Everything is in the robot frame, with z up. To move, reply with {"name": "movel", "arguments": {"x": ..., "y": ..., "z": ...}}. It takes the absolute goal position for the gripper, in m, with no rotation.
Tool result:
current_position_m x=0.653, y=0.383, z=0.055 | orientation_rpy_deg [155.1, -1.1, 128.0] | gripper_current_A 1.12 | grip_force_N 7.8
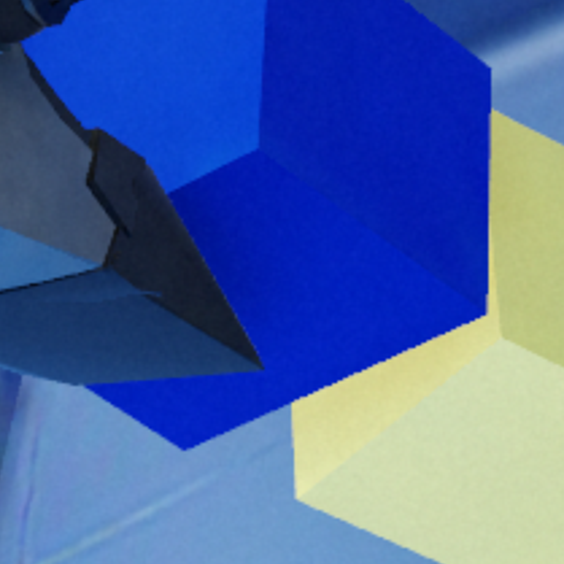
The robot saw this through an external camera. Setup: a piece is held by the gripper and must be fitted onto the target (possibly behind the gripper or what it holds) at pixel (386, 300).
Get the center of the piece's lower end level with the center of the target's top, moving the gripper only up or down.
{"name": "movel", "arguments": {"x": 0.653, "y": 0.383, "z": 0.051}}

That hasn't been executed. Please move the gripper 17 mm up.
{"name": "movel", "arguments": {"x": 0.653, "y": 0.383, "z": 0.072}}
